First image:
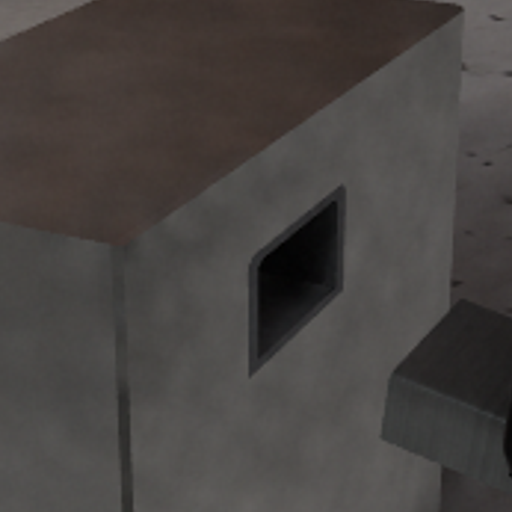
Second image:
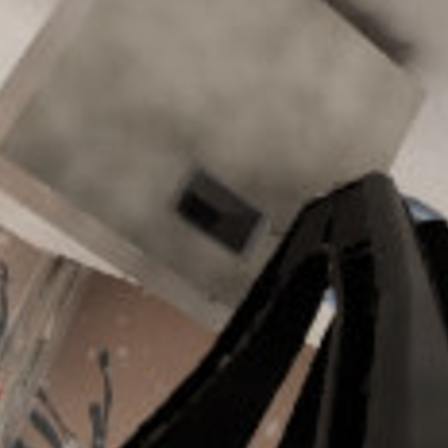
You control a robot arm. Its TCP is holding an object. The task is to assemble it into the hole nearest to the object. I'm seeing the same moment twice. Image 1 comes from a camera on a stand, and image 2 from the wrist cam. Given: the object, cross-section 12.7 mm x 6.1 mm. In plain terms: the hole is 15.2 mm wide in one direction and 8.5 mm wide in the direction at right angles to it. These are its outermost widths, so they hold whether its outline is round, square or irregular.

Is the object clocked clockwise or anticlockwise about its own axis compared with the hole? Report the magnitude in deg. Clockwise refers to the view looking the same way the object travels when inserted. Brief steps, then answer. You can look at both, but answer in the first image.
Across its leading end, its midline runs from [417, 396] to [428, 332]
Matched to the hole, that would run from [415, 398] to [429, 331]
So it's rolled about 6° anticlockwise
Answer: anticlockwise, 6°
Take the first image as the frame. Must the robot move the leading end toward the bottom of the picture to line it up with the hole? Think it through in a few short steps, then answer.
Leading end at [422, 365], hole at [299, 275]
Gap along the axis ≈ 14.4 mm
Pushed straight in, it lands at [253, 328]
Its miss has a component of 60.9 px toward the bottom of the picture
Scale that way ≈ 12.34 px/mm
Offset = 60.9 / 12.34 = 4.9 mm
Answer: no
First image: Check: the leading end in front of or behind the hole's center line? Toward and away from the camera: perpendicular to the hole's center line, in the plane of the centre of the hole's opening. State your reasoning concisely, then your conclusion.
The first image: leading end at [422, 365], hole at [299, 275]
The second image: leading end at [300, 234], hole at [219, 212]
Let g be the gap along the axis, d the offset away from the first image's camera, and s the offset downward in the first image
s ≈ 4.9 mm
In the first image it looks 10.6 mm out along the axis: 0.92 g + 0.39 d - 0.01 s = 10.6
In the second image it looks 3.2 mm across the axis (down is positive): -0.85 d - 0.53 s = 3.2
Solving: g = 14.5 mm, d = -6.8 mm
Answer: in front
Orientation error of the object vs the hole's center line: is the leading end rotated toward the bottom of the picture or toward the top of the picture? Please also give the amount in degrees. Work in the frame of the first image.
up, 9°
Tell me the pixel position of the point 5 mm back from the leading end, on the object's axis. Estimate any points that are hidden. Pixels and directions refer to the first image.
[481, 388]
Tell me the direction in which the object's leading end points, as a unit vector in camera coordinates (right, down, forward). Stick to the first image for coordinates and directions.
[-0.89, -0.34, 0.30]
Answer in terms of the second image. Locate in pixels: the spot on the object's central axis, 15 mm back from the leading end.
[363, 228]
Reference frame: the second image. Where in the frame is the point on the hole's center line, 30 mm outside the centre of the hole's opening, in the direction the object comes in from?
[313, 215]
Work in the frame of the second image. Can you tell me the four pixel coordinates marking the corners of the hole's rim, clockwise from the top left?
[198, 167], [262, 214], [240, 255], [173, 209]
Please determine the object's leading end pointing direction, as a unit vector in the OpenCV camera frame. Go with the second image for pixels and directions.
[-0.64, 0.20, 0.74]
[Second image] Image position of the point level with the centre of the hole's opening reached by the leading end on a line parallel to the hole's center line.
[257, 231]
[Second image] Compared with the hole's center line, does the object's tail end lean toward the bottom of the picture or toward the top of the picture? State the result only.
up
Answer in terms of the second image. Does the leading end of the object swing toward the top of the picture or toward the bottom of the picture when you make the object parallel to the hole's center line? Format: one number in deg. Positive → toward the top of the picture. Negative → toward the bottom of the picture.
+6
